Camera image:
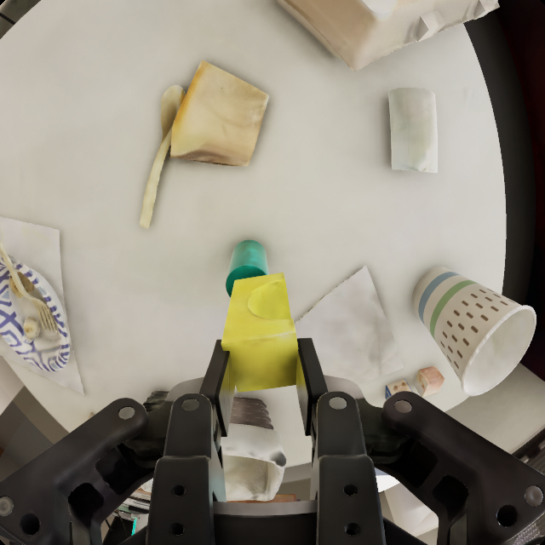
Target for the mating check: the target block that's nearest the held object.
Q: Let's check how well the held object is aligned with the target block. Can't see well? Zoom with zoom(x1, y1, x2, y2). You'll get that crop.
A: zoom(190, 210, 370, 390)
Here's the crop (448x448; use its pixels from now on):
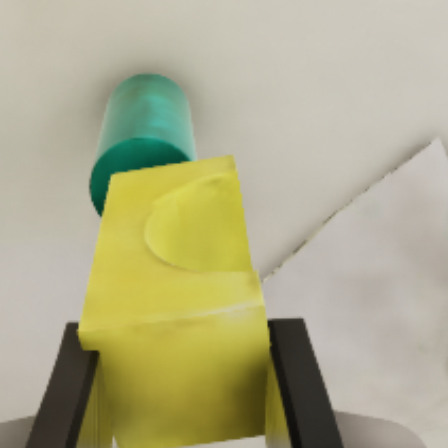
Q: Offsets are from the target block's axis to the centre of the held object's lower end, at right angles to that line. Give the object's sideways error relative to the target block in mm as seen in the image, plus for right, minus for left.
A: +9 mm
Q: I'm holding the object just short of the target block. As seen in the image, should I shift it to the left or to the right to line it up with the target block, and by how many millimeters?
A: To the left, 9 mm
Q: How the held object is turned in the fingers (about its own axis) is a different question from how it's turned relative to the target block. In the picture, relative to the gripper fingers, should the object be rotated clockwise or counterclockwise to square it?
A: It should be rotated clockwise.
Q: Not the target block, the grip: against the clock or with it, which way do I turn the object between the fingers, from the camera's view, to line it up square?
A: with
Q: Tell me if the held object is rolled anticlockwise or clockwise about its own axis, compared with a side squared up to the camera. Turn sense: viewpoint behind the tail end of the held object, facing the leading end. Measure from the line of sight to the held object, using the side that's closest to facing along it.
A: anticlockwise
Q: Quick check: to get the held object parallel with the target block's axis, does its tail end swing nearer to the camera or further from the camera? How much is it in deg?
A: 0 deg
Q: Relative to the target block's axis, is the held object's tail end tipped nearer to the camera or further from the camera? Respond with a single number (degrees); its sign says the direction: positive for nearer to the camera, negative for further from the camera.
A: 0
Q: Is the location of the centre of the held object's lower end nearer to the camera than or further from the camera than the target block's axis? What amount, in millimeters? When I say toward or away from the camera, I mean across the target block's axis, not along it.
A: 3 mm further
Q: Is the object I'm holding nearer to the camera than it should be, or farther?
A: It's farther than it should be.
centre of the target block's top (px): (144, 190)
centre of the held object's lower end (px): (182, 218)
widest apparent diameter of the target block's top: 111 px
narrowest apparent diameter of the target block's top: 100 px
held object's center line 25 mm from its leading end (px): (183, 273)
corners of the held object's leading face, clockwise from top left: (111, 173), (233, 153), (250, 259), (136, 276)
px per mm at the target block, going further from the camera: 3.6
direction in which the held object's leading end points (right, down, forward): [-0.04, -0.38, 0.92]
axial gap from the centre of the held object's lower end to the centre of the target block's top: 9 mm
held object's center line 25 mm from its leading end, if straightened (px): (186, 274)
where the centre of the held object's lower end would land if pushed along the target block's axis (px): (181, 200)
